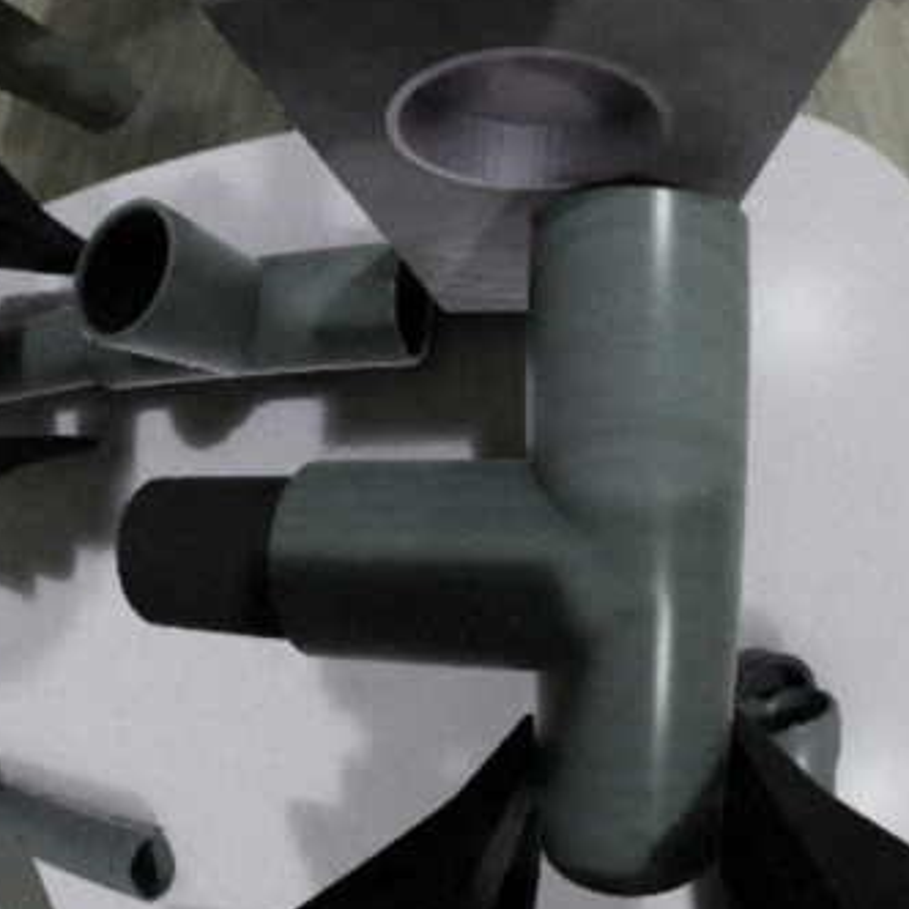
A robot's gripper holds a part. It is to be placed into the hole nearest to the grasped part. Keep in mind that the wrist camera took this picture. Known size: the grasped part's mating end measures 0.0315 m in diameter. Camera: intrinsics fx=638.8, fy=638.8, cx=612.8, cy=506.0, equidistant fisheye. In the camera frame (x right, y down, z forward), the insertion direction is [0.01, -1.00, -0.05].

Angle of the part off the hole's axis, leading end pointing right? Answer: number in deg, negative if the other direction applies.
-0.3
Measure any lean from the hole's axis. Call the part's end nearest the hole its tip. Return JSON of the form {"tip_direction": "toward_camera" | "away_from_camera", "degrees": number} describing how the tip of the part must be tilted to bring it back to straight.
{"tip_direction": "away_from_camera", "degrees": 6.7}
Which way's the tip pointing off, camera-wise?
Toward the camera.
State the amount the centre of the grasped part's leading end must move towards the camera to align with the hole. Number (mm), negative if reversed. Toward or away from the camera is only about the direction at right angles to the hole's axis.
16.1
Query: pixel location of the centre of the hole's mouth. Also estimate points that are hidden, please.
(529, 131)
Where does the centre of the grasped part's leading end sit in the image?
(639, 219)
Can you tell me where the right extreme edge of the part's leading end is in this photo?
(746, 225)
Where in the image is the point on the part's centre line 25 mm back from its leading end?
(638, 389)
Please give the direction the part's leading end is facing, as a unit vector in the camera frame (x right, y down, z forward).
[0.01, -0.99, -0.17]
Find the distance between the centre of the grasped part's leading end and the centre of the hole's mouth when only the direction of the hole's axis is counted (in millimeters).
5.5
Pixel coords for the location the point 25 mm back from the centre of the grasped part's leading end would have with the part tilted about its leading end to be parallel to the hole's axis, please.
(639, 387)
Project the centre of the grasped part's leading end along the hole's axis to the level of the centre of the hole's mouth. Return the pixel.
(639, 186)
